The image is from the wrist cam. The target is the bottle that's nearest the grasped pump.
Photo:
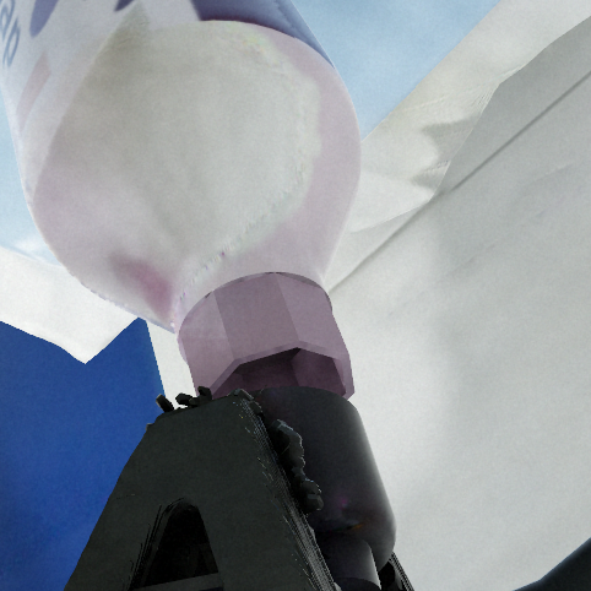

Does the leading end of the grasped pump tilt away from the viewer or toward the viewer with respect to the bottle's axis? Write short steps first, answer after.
Leading end at (257, 452)
10 mm back along its center line: (275, 514)
If it were straight, that would be at (275, 512)
The difference has a component of 1.4 px away from the viewer
At about 3.68 px/mm, that's 1.4 / 3.68 = 0.4 mm
Its rear end leans asin(0.4 / 10) = 2° that way, so its leading end points toward the viewer
Answer: Toward

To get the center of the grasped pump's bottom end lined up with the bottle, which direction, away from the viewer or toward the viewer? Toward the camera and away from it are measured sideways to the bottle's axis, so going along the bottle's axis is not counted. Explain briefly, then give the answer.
Leading end at (257, 452), bottle at (278, 396)
Gap along the axis ≈ 11.2 mm
Pushed straight on, it lands at (238, 390)
Its miss has a component of 17.7 px toward the viewer
Scale that way ≈ 3.9 px/mm
Offset = 17.7 / 3.9 = 4.5 mm
Answer: Away

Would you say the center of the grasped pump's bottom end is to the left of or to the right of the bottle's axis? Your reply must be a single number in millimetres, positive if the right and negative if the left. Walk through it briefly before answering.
Leading end at (257, 452), bottle at (278, 396)
Gap along the axis ≈ 11.2 mm
Pushed straight on, it lands at (238, 390)
Its miss has a component of 36.1 px to the left
Scale that way ≈ 6.63 px/mm
Offset = 36.1 / 6.63 = 5.4 mm
Answer: -5.4
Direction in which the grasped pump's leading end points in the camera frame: [-0.22, -0.74, 0.63]
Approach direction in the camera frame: [-0.23, -0.71, 0.66]
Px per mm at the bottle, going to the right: 6.6
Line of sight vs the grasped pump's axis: 60°
